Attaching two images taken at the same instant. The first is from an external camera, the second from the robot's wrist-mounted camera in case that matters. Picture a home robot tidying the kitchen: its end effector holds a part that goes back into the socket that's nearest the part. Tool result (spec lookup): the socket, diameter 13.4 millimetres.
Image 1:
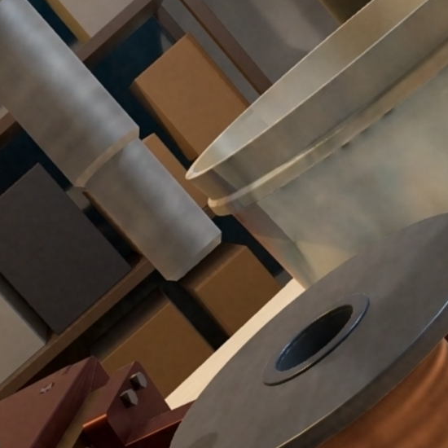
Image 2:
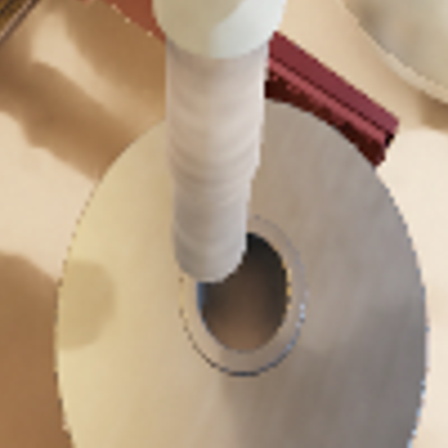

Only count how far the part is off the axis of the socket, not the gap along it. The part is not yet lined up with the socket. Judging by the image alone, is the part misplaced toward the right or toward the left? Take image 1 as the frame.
Toward the left
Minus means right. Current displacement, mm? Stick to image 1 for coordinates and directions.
5.0 mm
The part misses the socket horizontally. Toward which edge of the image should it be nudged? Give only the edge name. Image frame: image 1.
right
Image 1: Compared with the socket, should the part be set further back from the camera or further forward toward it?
Further back
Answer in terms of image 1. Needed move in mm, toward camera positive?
-2.7 mm
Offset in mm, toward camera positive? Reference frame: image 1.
2.7 mm
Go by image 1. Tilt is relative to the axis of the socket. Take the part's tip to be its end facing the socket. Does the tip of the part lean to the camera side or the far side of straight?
It leans to the camera side, by 7°.
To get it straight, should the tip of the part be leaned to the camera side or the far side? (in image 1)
Lean it 7° to the far side.
